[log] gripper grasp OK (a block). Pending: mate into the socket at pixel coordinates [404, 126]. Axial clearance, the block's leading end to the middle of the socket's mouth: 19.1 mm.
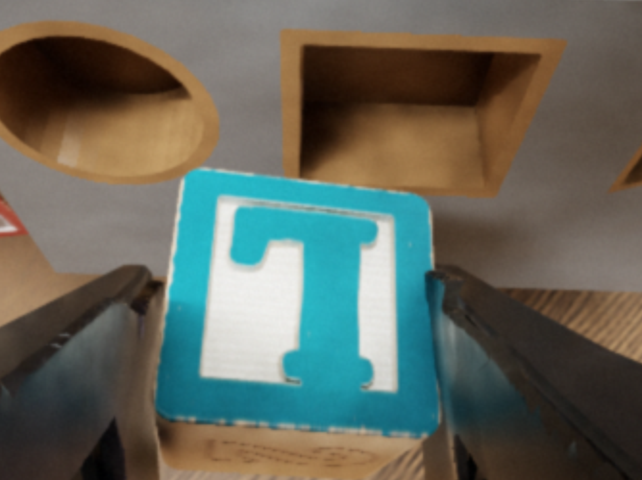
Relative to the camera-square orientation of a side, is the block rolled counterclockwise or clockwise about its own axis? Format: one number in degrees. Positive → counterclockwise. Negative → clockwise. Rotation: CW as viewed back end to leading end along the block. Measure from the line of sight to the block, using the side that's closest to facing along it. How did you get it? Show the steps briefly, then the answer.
Across its leading end, its midline runs from [185, 224] to [396, 247]
Square to the camera, that would run from [186, 230] to [398, 241]
So it's rolled about 7° clockwise
So: -7
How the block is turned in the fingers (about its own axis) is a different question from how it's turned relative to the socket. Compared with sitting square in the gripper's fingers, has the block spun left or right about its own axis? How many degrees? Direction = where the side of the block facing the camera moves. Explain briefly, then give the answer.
Across its leading end, its midline runs from [185, 224] to [396, 247]
Square in the fingers, that would run from [186, 232] to [399, 240]
So it's rolled about 9° right
So: 9° right
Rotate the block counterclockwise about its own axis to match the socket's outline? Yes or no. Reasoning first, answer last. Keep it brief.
Across its leading end, its midline runs from [185, 224] to [396, 247]
Matched to the socket, that would run from [186, 232] to [399, 240]
So it's rolled about 8° clockwise
So: Yes
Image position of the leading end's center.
[293, 236]
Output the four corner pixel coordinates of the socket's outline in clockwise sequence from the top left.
[299, 44], [542, 53], [484, 189], [298, 182]
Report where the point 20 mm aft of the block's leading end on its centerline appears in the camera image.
[286, 374]
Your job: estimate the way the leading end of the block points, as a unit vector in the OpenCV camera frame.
[0.03, -0.90, 0.43]
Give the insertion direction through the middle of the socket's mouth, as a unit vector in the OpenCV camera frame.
[0.02, -0.89, 0.46]
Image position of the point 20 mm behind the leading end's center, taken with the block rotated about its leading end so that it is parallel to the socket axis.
[286, 372]
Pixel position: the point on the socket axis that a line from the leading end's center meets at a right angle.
[409, 235]
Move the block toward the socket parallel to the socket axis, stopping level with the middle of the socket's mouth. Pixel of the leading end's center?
[298, 128]
